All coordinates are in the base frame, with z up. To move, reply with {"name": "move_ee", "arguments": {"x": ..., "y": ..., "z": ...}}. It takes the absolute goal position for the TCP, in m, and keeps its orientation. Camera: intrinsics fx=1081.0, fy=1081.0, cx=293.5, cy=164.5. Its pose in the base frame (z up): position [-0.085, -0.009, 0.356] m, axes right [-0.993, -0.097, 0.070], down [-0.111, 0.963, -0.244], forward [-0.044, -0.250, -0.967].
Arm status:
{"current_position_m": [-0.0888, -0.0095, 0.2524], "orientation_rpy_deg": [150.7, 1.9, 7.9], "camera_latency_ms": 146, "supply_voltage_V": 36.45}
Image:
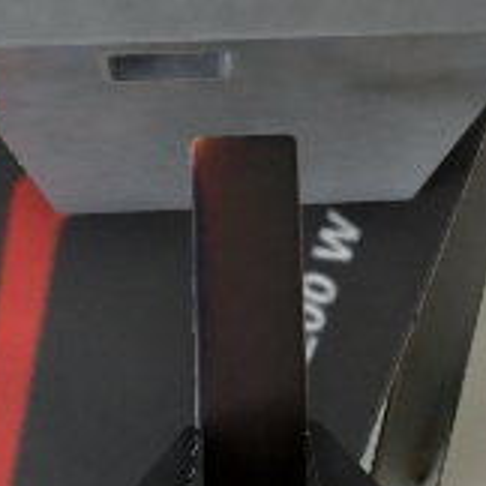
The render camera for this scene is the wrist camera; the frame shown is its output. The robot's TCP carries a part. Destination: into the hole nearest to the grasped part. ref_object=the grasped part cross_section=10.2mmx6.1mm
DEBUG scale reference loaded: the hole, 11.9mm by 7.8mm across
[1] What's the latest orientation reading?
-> [150.7, 1.9, 7.9]
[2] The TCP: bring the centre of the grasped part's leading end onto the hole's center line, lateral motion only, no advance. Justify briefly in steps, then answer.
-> Now at [-0.0888, -0.0095, 0.2524]
Move by [0.0070, 0.0011, -0.0007]
x: -0.0888 + 0.0070 = -0.0818
y: -0.0095 + 0.0011 = -0.0084
z: 0.2524 - 0.0007 = 0.2517
Answer: {"name": "move_ee", "arguments": {"x": -0.0818, "y": -0.0084, "z": 0.2517}}
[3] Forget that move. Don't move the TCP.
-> {"name": "move_ee", "arguments": {"x": -0.0888, "y": -0.0095, "z": 0.2524}}
